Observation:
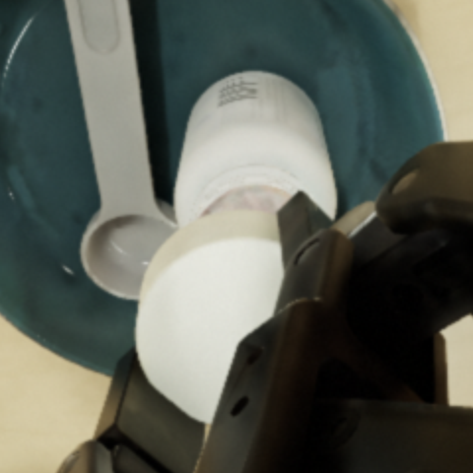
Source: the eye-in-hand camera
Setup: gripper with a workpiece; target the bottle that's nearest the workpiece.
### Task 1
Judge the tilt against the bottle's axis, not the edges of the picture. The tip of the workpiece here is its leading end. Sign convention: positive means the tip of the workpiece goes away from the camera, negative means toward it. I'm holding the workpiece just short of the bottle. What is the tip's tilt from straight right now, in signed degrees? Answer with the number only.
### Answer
7
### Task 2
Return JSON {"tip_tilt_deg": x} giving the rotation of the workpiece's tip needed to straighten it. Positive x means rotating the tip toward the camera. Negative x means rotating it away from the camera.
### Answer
{"tip_tilt_deg": 7}
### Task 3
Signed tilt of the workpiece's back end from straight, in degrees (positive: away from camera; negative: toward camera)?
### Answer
-7°
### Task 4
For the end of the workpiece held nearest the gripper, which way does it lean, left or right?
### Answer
right
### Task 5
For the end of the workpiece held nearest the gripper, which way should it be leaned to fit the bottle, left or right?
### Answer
left
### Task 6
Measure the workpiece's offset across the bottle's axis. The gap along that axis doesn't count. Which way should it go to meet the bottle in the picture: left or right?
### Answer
Right
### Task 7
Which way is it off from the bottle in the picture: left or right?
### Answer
Left
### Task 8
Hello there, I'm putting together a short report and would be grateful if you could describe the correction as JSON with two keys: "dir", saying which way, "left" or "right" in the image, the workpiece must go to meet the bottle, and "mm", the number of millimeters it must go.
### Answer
{"dir": "right", "mm": 4}
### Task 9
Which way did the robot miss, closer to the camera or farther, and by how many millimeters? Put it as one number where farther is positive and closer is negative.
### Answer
-12 mm
